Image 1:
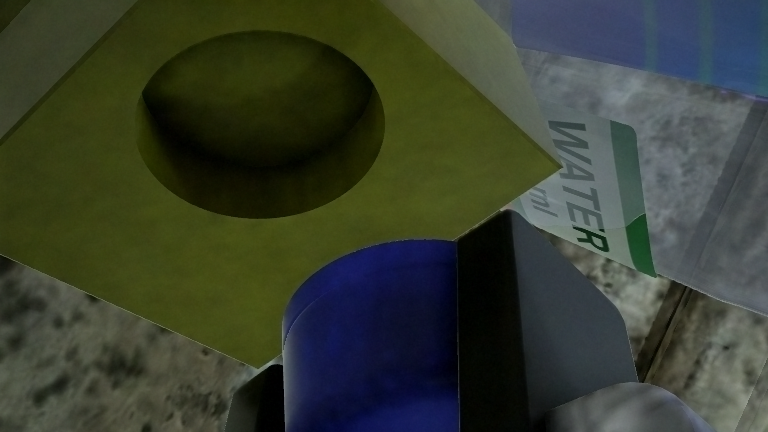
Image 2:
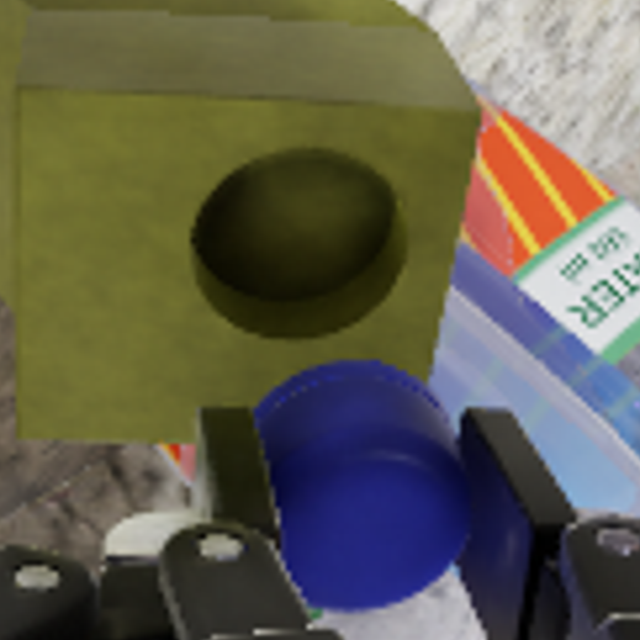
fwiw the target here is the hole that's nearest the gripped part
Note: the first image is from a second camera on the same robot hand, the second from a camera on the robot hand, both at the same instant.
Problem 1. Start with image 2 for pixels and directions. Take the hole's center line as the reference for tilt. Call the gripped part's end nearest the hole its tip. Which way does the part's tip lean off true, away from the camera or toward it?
Away
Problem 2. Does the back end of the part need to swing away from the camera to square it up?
Yes
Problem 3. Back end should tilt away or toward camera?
away
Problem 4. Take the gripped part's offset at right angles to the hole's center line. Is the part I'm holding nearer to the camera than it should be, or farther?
It's farther than it should be.
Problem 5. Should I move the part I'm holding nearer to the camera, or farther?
I should move it nearer.
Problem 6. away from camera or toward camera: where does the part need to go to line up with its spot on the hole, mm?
toward camera, 18.3 mm
